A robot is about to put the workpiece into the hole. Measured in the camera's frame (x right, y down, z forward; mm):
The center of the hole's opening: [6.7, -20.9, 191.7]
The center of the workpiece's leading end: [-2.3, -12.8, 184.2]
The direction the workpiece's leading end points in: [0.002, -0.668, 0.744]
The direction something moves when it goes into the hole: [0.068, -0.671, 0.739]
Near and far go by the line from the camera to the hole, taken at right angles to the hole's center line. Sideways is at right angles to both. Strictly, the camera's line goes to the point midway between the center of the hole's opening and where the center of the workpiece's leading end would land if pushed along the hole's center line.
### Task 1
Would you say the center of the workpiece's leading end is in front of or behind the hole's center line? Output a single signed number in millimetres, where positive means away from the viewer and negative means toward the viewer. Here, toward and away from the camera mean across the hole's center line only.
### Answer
1.5

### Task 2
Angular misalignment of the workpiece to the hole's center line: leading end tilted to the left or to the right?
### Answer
left

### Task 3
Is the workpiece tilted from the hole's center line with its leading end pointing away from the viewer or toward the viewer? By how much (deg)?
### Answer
1° away

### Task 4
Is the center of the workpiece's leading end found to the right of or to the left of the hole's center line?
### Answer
left
